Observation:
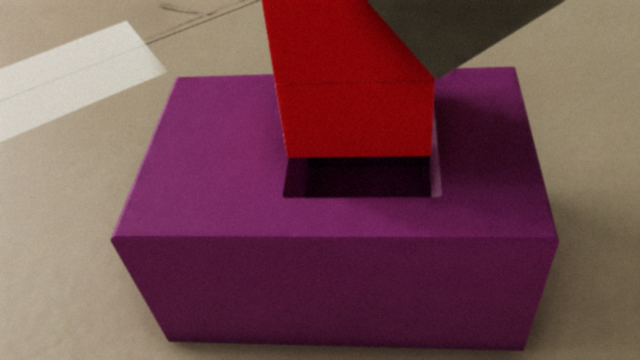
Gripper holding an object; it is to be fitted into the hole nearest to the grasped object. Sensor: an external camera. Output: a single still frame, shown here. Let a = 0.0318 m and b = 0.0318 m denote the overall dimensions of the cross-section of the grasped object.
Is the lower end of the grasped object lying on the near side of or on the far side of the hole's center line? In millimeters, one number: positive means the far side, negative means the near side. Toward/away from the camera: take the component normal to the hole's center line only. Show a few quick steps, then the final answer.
Leading end at (360, 115), hole at (363, 142)
Gap along the axis ≈ 4.8 mm
Pushed straight in, it lands at (361, 130)
Its miss has a component of 12.8 px to the far side
Scale that way ≈ 2.78 px/mm
Offset = 12.8 / 2.78 = 4.6 mm
So: +4.6
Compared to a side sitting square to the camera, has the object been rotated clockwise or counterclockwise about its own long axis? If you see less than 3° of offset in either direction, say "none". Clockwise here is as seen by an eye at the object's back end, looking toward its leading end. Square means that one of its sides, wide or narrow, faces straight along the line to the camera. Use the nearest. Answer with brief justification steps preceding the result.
Across its leading end, its midline runs from (295, 116) to (428, 113)
Square to the camera, that would run from (294, 119) to (427, 111)
So it's rolled about 4° clockwise
So: clockwise
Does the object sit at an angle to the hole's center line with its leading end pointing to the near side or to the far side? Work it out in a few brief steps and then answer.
Leading end at (360, 115)
20 mm back along its center line: (356, 39)
If it were straight, that would be at (356, 43)
The difference has a component of 4.6 px to the far side
At about 2.6 px/mm, that's 4.6 / 2.6 = 1.8 mm
Its back end leans asin(1.8 / 20) = 5° that way, so its leading end points to the near side
So: near side
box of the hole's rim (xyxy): [282, 95, 442, 197]
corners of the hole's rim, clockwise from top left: (298, 98), (433, 95), (442, 197), (282, 197)
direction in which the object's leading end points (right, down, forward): [0.09, 0.75, 0.66]
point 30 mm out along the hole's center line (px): (356, 34)
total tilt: 5°
